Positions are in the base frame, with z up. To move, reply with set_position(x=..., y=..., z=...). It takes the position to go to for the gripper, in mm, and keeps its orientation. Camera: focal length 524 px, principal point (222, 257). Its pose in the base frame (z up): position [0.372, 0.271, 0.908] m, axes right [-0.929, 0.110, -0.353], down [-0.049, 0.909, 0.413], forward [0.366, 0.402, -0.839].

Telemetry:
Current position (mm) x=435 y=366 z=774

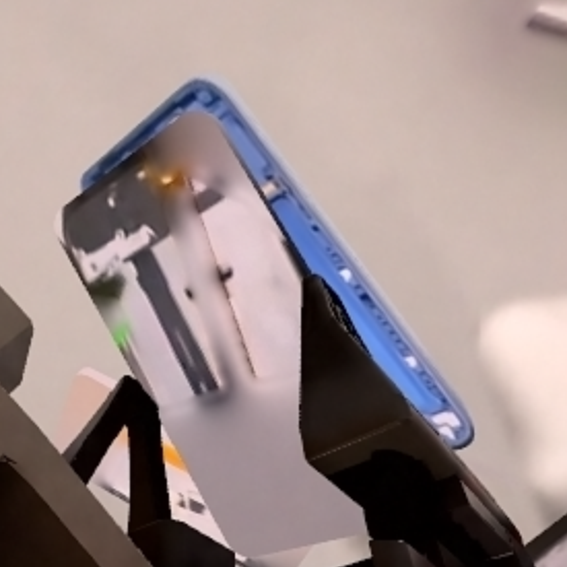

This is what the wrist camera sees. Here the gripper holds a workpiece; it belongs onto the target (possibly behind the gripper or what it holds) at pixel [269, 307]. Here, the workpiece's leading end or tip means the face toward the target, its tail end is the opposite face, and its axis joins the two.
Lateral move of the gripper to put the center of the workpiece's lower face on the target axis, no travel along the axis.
set_position(x=432, y=369, z=774)
